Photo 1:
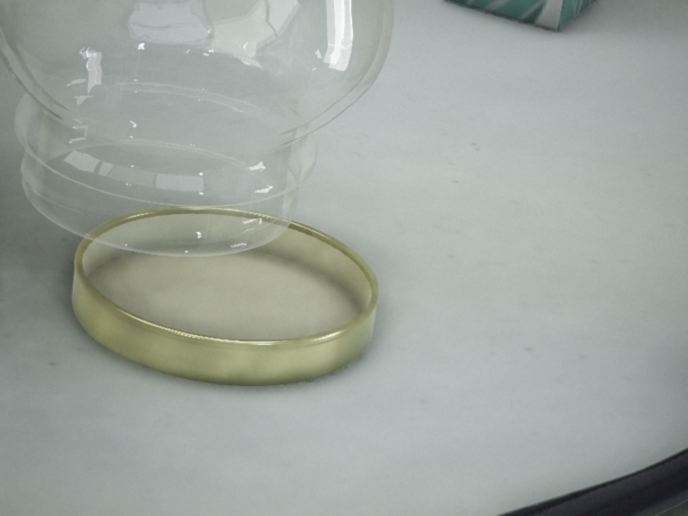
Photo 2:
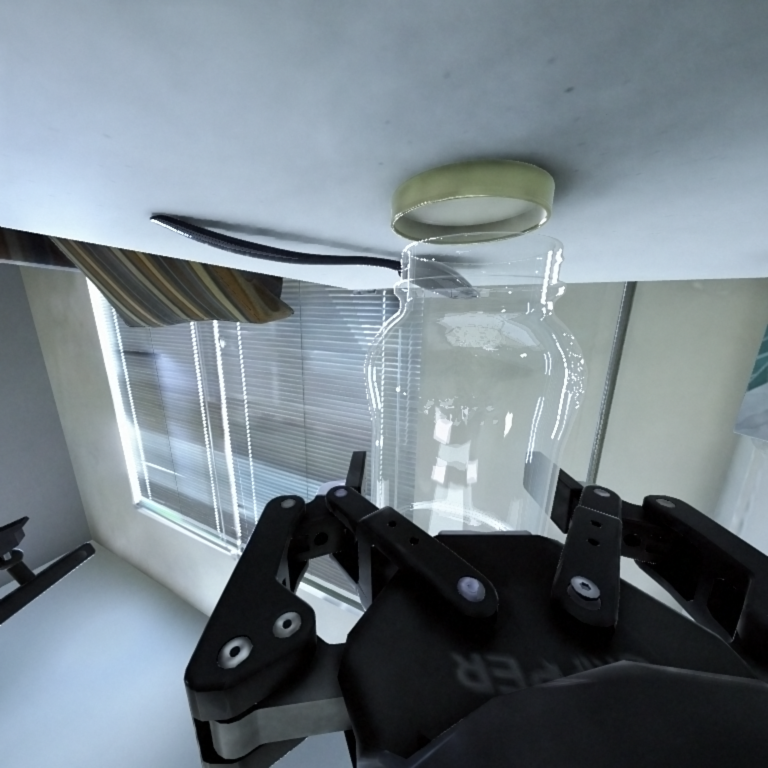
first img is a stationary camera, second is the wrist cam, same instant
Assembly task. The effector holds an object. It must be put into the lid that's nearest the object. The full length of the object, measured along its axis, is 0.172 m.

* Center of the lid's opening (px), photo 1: (228, 270)
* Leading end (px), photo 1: (158, 197)
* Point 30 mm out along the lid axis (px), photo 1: (244, 142)
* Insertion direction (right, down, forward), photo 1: [-0.14, 0.90, 0.42]
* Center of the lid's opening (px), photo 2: (465, 226)
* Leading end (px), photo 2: (476, 251)
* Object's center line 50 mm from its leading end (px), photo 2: (465, 375)
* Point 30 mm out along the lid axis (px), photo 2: (459, 297)
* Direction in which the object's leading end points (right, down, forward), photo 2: [0.02, -0.97, -0.25]
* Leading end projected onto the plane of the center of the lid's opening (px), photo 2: (480, 212)
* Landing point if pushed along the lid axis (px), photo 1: (152, 253)
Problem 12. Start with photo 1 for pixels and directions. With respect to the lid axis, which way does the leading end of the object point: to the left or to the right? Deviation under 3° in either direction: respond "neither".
neither
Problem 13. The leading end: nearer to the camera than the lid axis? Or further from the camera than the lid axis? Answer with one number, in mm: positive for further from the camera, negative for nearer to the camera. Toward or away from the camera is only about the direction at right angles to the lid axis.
3.6
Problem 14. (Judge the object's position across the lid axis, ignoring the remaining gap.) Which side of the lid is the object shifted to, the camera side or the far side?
The far side, 3.6 mm.
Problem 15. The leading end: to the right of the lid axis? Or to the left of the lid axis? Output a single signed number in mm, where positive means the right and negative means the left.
-16.7
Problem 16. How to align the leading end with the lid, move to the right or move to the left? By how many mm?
Right, 16.7 mm
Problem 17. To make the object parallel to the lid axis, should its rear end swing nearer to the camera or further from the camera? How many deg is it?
0°
